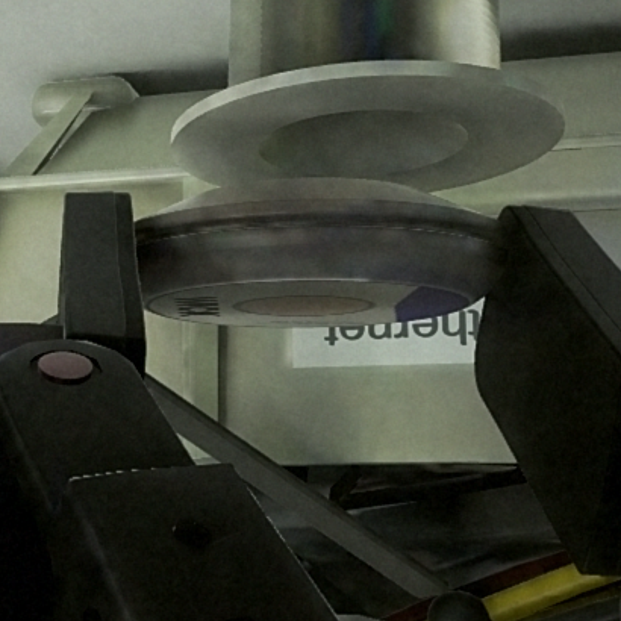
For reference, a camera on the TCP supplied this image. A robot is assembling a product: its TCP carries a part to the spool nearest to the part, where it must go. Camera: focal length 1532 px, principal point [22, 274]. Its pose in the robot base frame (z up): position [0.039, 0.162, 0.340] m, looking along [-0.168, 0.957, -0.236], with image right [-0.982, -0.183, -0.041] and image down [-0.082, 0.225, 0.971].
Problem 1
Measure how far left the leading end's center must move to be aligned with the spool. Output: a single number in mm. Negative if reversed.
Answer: -6.3
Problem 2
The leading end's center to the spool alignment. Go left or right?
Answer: Right
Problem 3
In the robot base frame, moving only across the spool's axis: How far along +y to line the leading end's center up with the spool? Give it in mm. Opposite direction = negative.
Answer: 0.7
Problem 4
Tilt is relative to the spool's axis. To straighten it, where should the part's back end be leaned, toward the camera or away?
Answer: It should be leaned toward the camera.
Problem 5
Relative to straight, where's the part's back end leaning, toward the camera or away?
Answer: It's leaning away from the camera.
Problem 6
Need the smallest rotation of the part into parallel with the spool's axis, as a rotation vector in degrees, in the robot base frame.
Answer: [4, 2, 0]
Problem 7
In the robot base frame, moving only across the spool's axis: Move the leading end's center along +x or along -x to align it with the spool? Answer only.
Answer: -x
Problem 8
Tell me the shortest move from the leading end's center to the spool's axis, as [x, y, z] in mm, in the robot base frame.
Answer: [-7.1, 0.7, 0.0]
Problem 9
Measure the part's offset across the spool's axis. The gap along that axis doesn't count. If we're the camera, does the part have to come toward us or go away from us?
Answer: away from us
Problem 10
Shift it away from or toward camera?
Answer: Away
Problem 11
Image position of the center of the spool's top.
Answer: [362, 146]
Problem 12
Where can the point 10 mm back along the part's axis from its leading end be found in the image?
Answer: [306, 294]
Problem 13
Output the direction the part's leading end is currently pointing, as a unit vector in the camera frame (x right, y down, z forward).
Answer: [0.02, -0.99, 0.17]
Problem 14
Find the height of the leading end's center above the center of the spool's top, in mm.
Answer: 7.7
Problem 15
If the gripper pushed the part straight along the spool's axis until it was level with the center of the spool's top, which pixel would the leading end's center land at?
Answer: [305, 138]
